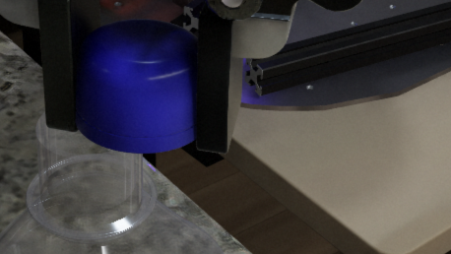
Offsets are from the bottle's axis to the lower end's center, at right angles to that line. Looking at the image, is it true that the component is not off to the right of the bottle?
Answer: No

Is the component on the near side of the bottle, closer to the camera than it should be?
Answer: Yes

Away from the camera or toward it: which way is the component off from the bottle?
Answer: toward

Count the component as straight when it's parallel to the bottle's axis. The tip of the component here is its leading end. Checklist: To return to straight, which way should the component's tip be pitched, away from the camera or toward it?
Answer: The tip should be pitched 5° away from the camera.
